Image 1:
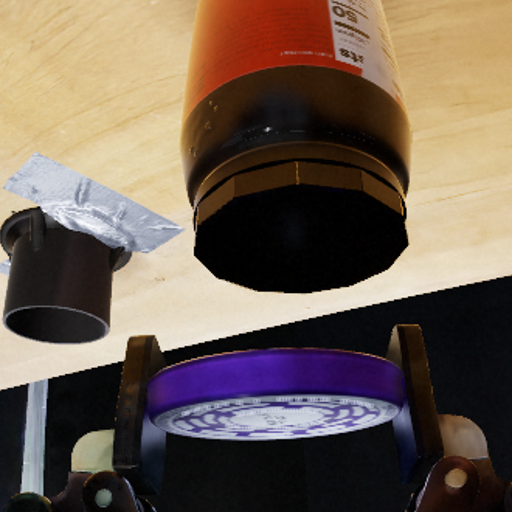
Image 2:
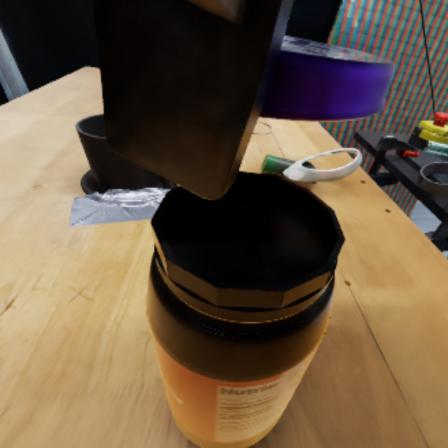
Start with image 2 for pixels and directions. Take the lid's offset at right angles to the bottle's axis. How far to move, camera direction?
10 mm toward the camera.
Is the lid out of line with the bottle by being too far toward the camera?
No
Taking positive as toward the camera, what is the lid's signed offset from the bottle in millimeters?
-10 mm
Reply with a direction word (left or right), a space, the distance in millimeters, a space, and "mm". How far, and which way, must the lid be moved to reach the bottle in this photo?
right 4 mm
